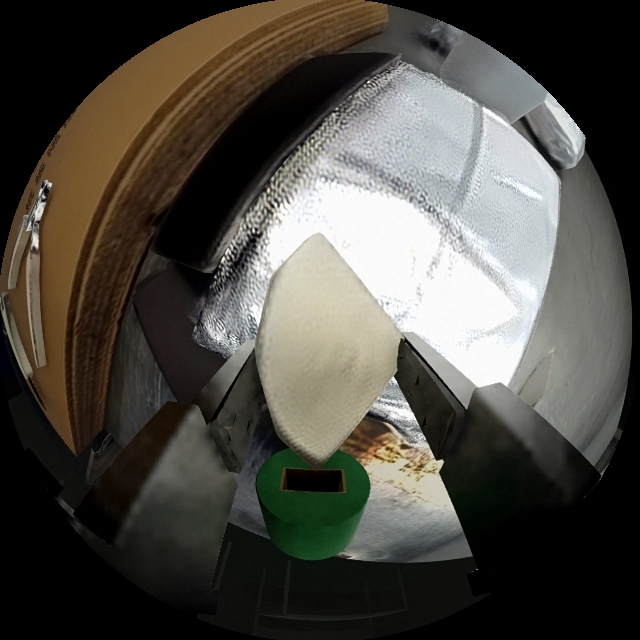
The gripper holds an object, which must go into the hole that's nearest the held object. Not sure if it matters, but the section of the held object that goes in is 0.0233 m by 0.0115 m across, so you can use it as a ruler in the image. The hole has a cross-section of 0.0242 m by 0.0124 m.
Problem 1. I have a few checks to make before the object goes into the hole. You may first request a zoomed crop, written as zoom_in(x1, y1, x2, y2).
zoom_in(150, 210, 520, 580)
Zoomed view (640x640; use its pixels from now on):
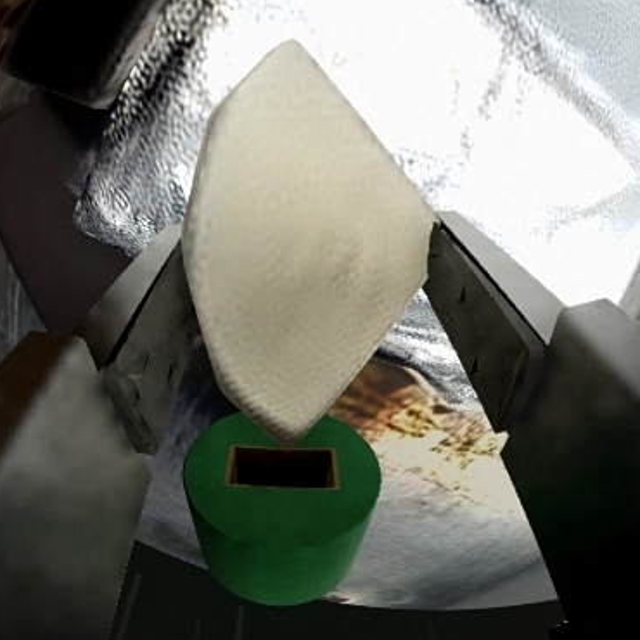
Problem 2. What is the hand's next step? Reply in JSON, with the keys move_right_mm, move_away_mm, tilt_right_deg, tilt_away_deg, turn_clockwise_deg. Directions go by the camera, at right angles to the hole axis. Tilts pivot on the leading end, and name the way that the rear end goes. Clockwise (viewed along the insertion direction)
{"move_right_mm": 0.5, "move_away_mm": 0.2, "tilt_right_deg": 0, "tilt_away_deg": 0, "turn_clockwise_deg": 18}
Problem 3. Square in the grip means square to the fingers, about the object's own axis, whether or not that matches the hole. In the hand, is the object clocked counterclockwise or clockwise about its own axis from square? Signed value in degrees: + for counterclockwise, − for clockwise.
18.0
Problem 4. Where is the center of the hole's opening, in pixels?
[282, 467]
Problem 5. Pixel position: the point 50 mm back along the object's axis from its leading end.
[288, 213]
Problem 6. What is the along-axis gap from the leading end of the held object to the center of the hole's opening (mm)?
13.4 mm
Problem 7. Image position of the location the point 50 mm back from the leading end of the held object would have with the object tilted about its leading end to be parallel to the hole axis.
[289, 213]
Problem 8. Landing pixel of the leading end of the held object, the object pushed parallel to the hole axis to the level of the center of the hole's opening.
[280, 468]
